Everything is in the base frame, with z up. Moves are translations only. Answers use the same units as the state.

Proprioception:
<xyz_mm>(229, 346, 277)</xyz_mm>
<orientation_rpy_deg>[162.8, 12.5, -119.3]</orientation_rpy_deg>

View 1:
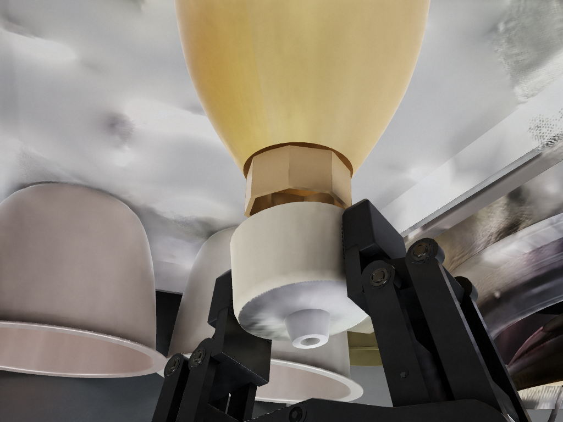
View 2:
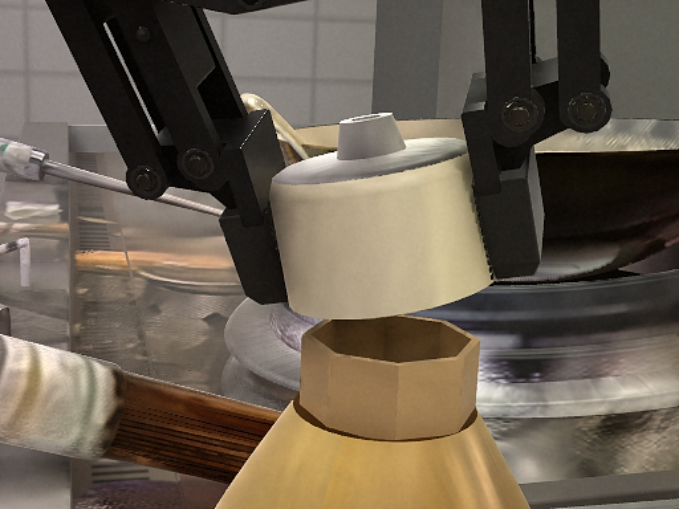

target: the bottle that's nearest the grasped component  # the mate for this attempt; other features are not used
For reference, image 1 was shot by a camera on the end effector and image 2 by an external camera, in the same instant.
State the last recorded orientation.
[162.8, 12.5, -119.3]

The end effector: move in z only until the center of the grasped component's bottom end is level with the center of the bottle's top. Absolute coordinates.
(229, 346, 269)
